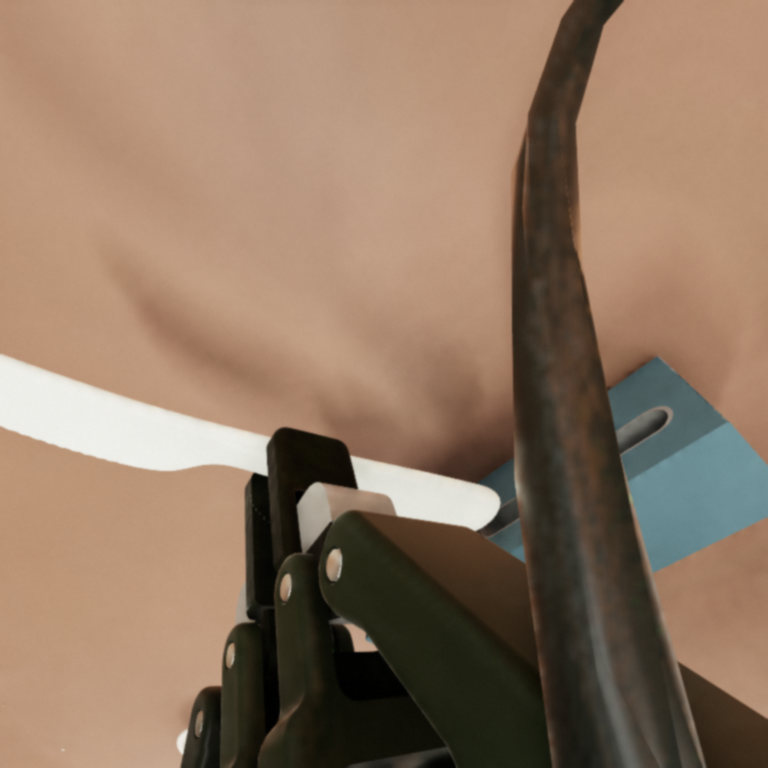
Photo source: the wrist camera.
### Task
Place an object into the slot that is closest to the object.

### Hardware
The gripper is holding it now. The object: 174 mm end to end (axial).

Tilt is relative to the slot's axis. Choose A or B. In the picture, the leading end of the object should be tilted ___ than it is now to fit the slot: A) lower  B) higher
A

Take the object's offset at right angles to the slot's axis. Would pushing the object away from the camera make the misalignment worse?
No

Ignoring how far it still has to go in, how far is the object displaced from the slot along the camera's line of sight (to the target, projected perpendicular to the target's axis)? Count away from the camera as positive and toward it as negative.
-3.2 mm

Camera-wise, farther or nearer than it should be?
Nearer

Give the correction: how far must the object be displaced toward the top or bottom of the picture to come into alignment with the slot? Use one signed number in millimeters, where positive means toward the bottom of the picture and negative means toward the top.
-4.5 mm

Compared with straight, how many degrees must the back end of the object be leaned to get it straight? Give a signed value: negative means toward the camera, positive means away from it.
+8°

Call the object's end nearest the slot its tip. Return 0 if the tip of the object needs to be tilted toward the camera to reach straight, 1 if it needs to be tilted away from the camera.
0
